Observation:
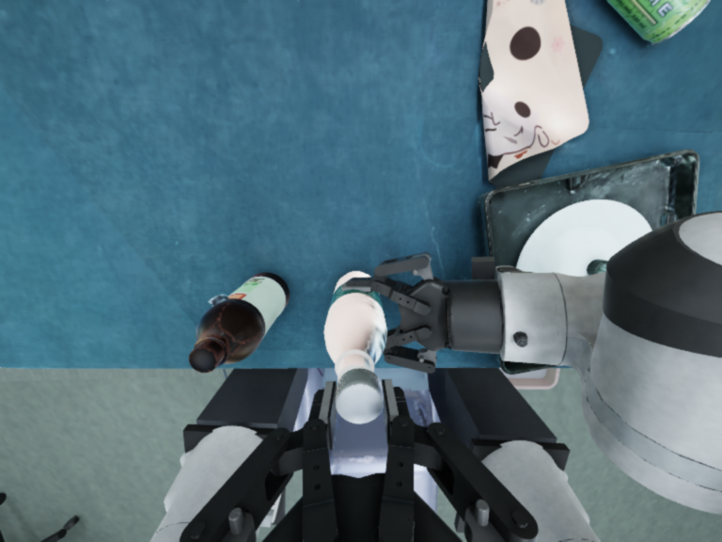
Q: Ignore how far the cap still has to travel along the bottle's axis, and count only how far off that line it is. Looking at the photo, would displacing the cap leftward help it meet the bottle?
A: Yes
